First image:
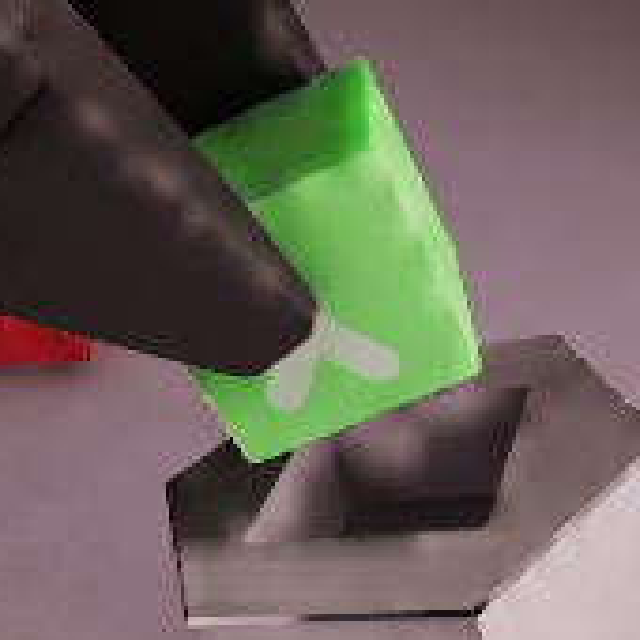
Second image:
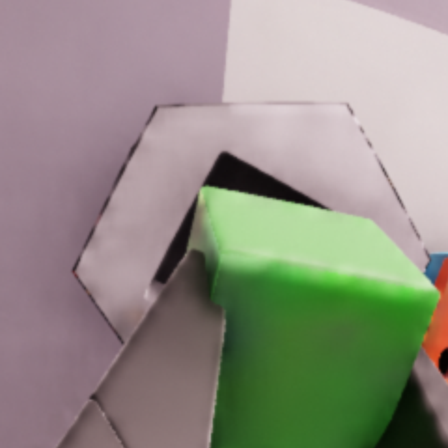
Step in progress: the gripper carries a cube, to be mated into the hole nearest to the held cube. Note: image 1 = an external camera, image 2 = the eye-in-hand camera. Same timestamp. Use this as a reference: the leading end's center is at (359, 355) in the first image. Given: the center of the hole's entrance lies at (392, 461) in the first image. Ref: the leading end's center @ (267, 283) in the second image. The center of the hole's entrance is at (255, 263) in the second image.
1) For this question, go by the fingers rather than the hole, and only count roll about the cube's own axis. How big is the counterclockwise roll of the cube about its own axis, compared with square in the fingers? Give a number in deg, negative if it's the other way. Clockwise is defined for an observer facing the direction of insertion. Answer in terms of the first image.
+13
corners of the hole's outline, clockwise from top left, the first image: (318, 408), (531, 384), (486, 528), (241, 544)
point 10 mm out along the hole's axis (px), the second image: (261, 277)
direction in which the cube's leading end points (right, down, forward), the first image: [0.43, 0.72, 0.54]

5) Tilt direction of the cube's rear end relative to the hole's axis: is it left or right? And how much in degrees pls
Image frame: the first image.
left, 9 degrees

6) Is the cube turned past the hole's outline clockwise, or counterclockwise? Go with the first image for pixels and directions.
counterclockwise
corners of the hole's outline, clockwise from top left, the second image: (221, 149), (369, 231), (286, 370), (142, 297)
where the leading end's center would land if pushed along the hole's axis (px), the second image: (258, 262)

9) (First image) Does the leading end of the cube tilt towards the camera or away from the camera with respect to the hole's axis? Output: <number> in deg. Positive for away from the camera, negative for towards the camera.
+5

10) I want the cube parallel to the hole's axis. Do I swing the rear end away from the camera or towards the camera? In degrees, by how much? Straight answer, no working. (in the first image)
away, 5 degrees
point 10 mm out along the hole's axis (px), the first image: (368, 391)

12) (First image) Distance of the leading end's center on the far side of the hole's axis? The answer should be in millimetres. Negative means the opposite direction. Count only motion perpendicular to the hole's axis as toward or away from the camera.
-0.5
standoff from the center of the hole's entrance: 14.9 mm
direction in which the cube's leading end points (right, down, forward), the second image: [-0.12, -0.49, 0.86]
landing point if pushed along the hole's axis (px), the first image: (395, 462)
